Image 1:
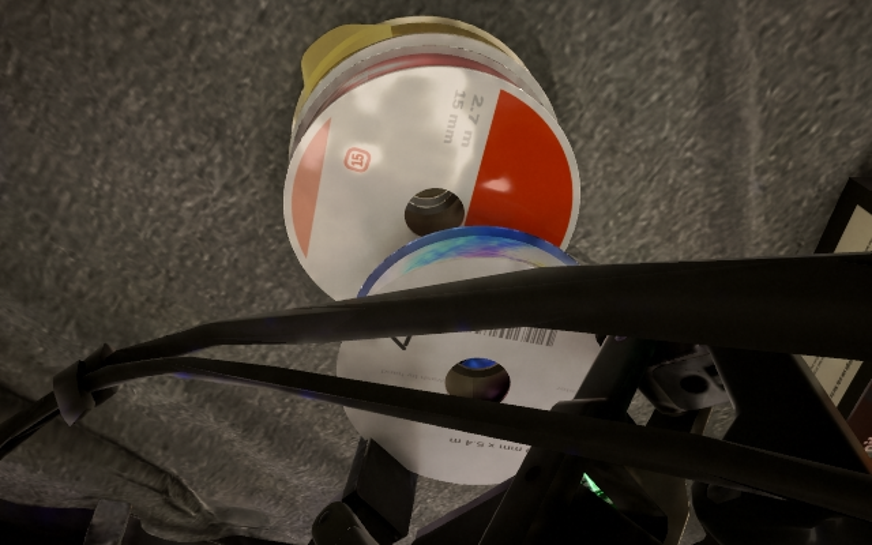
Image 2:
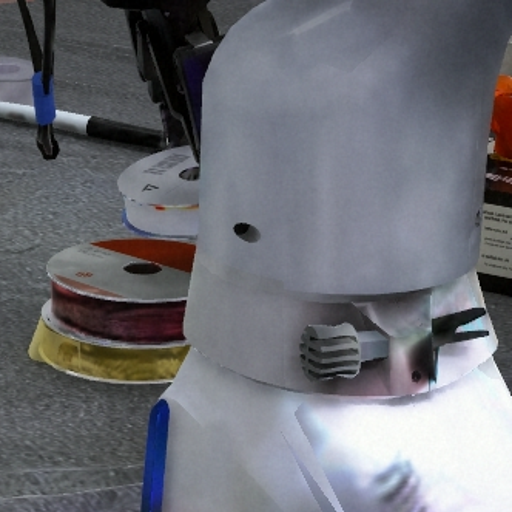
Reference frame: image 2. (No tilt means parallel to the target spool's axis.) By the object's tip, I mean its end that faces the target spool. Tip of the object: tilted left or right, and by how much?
Right by 9°
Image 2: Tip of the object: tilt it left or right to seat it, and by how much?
Left by 9°
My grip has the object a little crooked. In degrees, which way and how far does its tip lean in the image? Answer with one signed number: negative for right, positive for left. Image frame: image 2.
-9°
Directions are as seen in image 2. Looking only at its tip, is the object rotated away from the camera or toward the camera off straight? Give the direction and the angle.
Away from the camera, 4°
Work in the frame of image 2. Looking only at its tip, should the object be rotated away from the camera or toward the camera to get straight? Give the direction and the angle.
Toward the camera, 4°
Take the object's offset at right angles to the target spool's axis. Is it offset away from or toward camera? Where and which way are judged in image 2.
Toward
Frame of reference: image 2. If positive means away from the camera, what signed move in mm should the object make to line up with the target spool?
+3.2 mm
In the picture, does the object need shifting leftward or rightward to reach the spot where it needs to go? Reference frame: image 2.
It needs shifting leftward.
